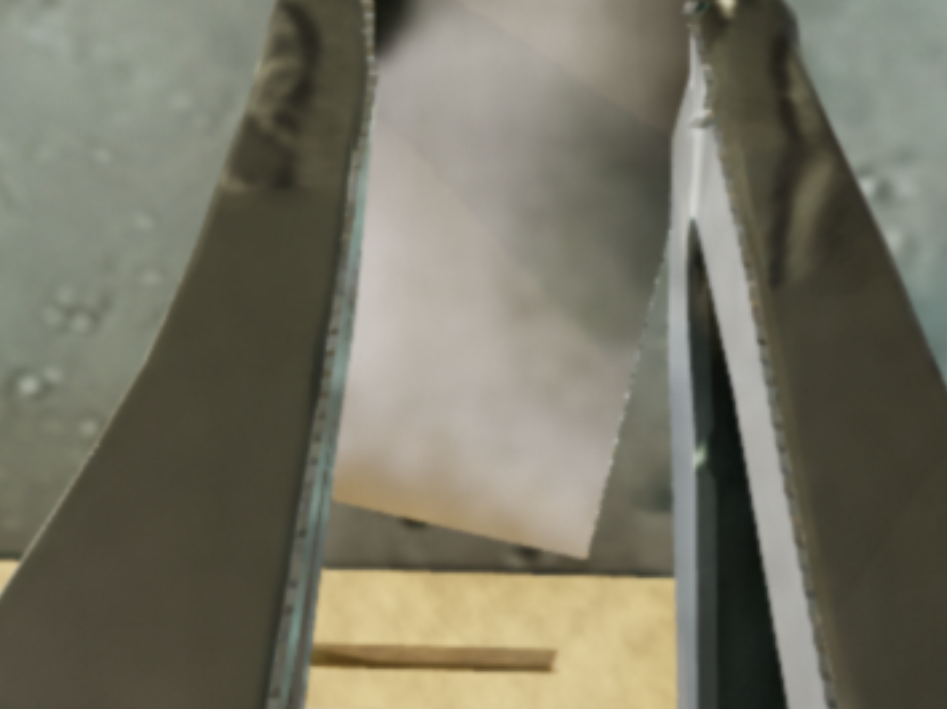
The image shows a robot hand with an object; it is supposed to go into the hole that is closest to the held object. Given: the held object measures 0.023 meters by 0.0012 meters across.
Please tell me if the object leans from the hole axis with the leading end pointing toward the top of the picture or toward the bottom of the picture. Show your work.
Leading end at (459, 524)
50 mm back along its center line: (507, 202)
If it were straight, that would be at (494, 318)
The difference has a component of 121.0 px toward the top of the picture
At about 13.66 px/mm, that's 121.0 / 13.66 = 8.9 mm
Its back end leans asin(8.9 / 50) = 10° that way, so its leading end points toward the bottom of the picture
Answer: Down
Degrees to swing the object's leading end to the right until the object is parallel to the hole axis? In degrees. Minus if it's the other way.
1
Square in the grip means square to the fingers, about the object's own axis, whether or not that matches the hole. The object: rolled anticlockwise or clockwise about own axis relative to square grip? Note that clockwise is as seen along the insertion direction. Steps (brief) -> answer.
Across its leading end, its midline runs from (333, 495) to (587, 554)
Square in the fingers, that would run from (330, 515) to (588, 533)
So it's rolled about 9° clockwise
Answer: Clockwise
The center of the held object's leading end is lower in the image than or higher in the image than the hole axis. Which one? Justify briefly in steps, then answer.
Leading end at (459, 524), hole at (427, 657)
Gap along the axis ≈ 9.3 mm
Pushed straight in, it lands at (454, 552)
Its miss has a component of 105.7 px toward the top of the picture
Scale that way ≈ 11.48 px/mm
Offset = 105.7 / 11.48 = 9.2 mm
Answer: Higher
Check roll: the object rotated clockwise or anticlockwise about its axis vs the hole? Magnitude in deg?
12° clockwise
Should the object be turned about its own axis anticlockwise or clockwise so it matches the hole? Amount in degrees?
12° anticlockwise
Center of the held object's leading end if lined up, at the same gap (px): (430, 633)
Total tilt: 10°
